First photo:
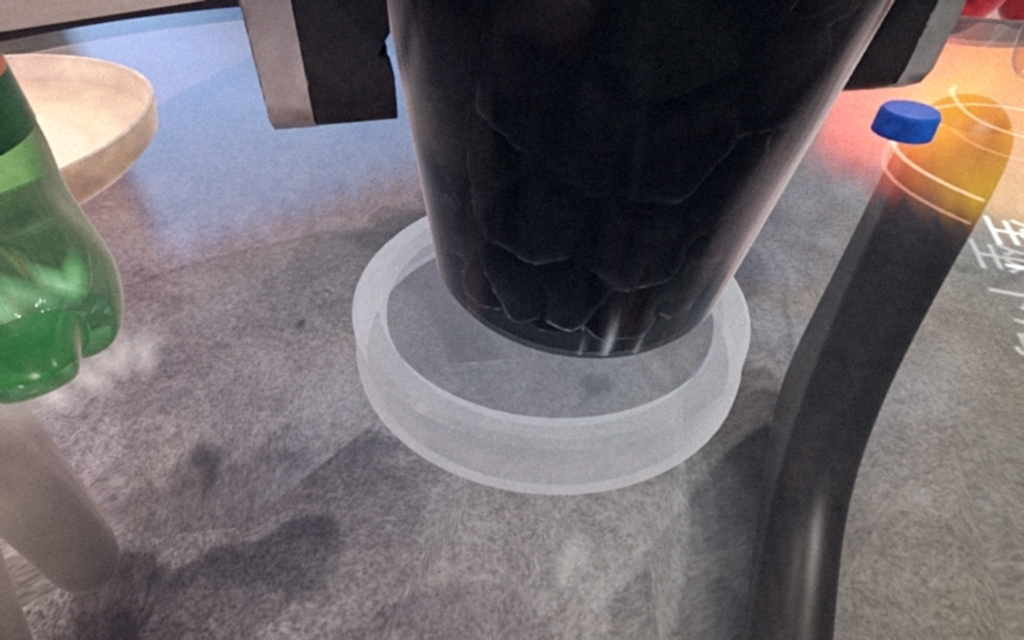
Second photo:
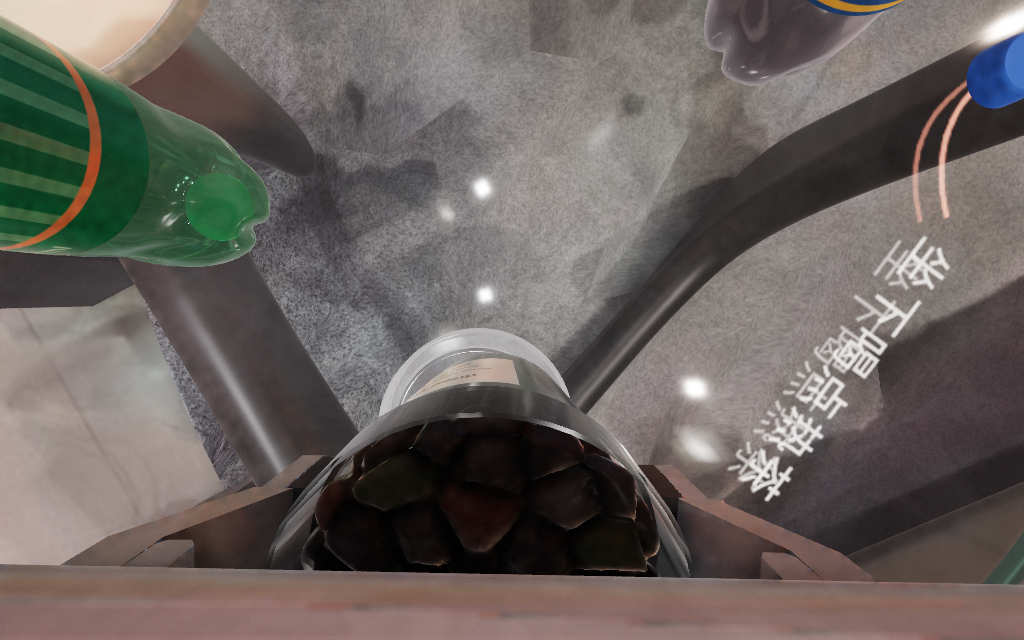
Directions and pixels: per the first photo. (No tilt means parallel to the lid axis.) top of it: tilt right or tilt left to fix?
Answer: left
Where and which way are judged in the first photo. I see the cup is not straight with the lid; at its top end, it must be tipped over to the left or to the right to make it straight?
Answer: It must be tipped to the left.
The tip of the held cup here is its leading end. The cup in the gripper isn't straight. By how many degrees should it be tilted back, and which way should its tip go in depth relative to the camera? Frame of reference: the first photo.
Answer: 4°, tip toward the camera
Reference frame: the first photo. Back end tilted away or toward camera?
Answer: toward
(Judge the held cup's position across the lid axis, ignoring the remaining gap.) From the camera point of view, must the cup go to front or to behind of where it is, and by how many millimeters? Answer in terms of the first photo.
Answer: To front, 5.7 mm
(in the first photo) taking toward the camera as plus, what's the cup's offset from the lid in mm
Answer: -5.7 mm
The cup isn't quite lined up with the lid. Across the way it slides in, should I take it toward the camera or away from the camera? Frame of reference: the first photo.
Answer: toward
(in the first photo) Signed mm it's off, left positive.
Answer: -4.5 mm
